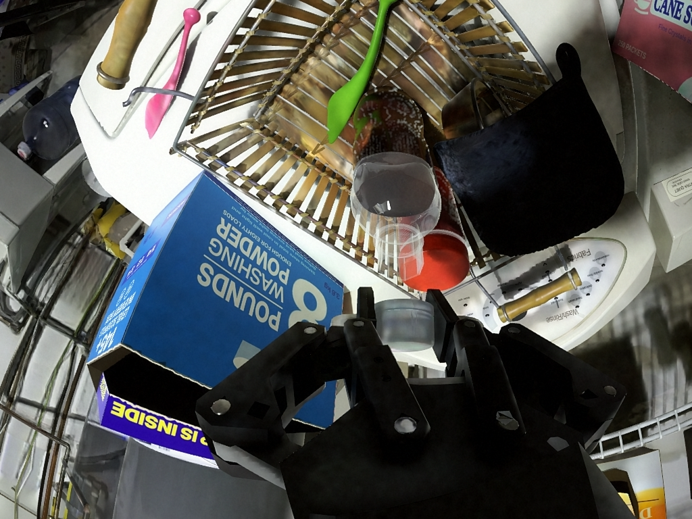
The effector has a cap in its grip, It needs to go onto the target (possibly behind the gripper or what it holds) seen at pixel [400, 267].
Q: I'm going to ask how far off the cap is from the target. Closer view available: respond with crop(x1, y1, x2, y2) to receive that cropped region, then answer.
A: crop(350, 180, 540, 370)
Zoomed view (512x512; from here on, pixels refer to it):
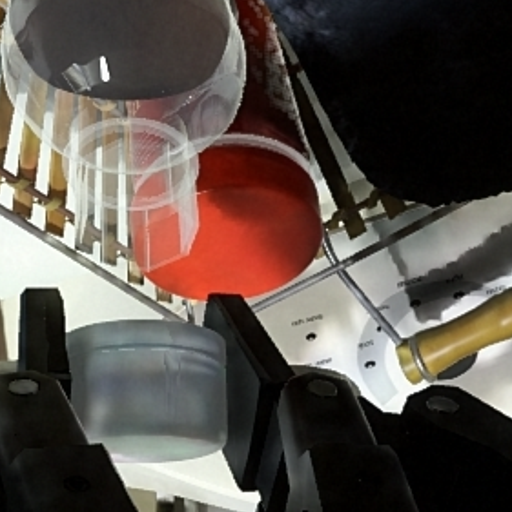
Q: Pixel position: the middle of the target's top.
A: [135, 235]
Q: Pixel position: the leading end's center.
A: [140, 346]
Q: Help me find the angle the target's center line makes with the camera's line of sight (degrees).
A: 52 degrees
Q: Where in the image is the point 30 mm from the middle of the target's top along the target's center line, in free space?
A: [138, 359]
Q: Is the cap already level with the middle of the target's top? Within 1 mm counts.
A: no
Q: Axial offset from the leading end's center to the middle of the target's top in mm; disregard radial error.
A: 31.3 mm
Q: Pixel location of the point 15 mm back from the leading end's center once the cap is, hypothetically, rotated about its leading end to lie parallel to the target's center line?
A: [141, 420]
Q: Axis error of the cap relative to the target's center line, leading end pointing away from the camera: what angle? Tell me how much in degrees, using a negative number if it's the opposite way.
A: -14
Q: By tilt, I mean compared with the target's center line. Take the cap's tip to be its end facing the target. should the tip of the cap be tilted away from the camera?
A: yes
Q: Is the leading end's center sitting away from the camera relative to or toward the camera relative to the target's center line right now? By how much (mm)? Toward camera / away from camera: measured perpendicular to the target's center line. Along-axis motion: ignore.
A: toward, 7.1 mm
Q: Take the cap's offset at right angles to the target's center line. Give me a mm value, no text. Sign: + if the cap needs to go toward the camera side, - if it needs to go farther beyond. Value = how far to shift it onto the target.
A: -7.1
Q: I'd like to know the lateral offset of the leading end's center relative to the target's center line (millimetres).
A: 7.1 mm
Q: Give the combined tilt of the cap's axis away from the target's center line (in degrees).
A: 14 degrees
